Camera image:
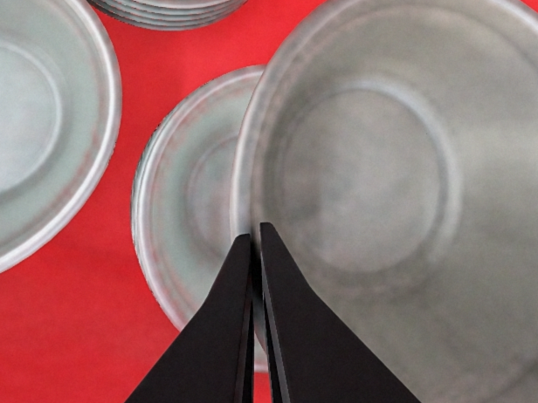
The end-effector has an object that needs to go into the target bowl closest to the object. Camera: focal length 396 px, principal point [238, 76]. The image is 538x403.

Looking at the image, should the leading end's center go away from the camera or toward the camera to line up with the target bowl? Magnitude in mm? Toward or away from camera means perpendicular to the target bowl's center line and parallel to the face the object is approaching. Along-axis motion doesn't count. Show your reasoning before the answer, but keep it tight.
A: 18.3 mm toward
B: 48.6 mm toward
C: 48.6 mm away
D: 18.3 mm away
Leading end at [363, 178], target bowl at [288, 205]
Gap along the axis ≈ 36.2 mm
Pushed straight in, it lands at [323, 176]
Its miss has a component of 32.5 px away from the camera
Scale that way ≈ 1.78 px/mm
Offset = 32.5 / 1.78 = 18.3 mm
Final answer: A
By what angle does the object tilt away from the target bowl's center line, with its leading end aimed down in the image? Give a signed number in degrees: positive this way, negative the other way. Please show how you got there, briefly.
Leading end at [363, 178]
50 mm back along its center line: [450, 194]
If it were straight, that would be at [453, 182]
The difference has a component of 12.9 px down in the image
At about 3.21 px/mm, that's 12.9 / 3.21 = 4.0 mm
Its back end leans asin(4.0 / 50) = 5° that way, so its leading end points up in the image
Final answer: -5
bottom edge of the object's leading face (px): [355, 285]
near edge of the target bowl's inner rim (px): [153, 190]
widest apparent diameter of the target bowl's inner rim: 285 px
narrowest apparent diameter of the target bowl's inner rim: 251 px
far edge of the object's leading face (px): [446, 189]
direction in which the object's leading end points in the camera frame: [-0.26, 0.14, 0.96]
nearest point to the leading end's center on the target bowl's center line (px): [323, 212]
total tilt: 5°
